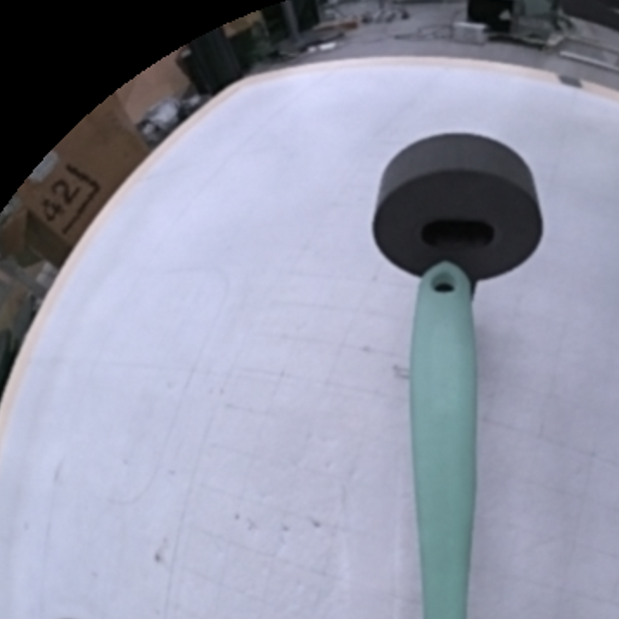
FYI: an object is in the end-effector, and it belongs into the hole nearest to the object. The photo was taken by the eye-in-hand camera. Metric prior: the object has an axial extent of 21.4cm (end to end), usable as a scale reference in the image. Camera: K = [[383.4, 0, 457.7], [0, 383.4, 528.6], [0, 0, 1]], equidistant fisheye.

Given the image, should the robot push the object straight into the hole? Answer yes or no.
No. Swing the object's back end 7° nearer to the camera, pivoting on its leading end. Move the object 3 mm to the right and 10 mm nearer to the camera. Then guide it straight in.
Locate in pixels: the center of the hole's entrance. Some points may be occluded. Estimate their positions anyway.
(457, 234)
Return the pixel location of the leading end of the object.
(445, 266)
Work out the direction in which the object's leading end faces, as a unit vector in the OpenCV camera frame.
[-0.01, -1.00, -0.06]
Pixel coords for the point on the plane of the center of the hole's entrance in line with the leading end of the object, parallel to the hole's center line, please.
(445, 257)
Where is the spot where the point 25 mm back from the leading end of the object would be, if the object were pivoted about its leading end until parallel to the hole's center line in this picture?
(444, 334)
